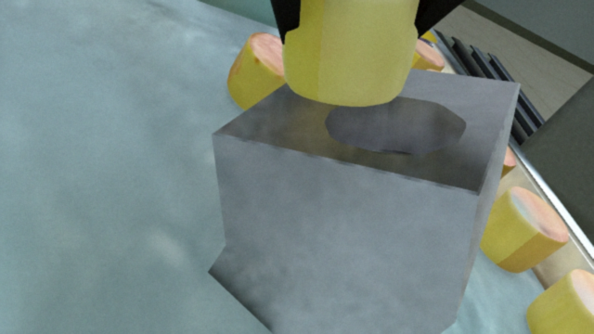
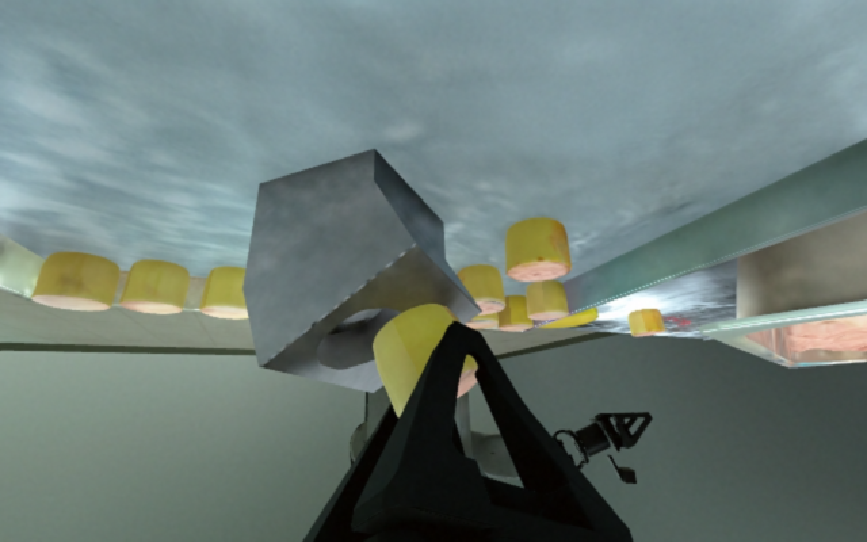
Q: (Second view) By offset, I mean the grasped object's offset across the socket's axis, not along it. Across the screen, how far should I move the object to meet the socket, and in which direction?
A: 20 mm to the left
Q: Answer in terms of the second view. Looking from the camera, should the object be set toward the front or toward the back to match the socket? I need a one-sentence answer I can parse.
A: It should be set toward the back.
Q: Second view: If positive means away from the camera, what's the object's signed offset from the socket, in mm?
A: -1 mm
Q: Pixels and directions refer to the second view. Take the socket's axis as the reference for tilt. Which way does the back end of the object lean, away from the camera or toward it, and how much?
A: Away from the camera, 7 degrees.
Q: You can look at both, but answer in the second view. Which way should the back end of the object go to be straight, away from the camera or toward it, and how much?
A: Toward the camera, 7 degrees.
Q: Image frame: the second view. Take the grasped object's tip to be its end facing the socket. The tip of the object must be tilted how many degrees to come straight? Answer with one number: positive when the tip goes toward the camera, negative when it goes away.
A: -7°
